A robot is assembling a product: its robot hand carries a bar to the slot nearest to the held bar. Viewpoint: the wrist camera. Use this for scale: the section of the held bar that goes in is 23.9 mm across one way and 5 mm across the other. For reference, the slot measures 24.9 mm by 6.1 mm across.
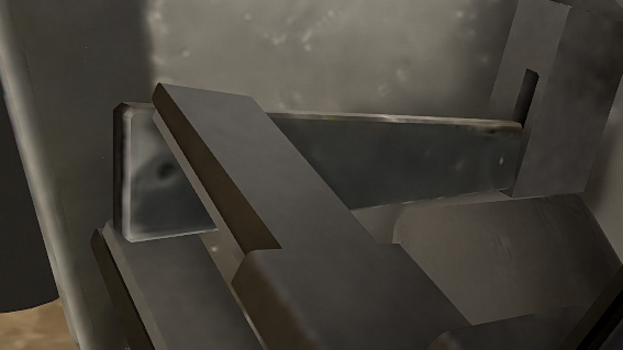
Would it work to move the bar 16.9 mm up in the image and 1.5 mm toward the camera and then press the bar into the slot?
Not yet. Tilt the bar's rear end 2° away from the camera, pivoting on its leading end. Turn it 7° clockwise, as seen from its rear end. Then make that move, and push it straight in.
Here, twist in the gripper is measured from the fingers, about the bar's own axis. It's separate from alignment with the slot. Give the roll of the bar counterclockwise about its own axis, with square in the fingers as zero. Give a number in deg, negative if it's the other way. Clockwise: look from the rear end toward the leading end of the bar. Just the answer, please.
24
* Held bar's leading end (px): (514, 154)
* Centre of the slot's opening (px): (522, 105)
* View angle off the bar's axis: 36°
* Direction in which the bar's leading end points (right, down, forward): [0.61, -0.03, 0.80]
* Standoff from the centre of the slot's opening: 2.0 mm
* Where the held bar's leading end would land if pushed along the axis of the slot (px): (517, 154)
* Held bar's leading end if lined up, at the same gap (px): (519, 105)
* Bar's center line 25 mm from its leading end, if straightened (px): (465, 155)
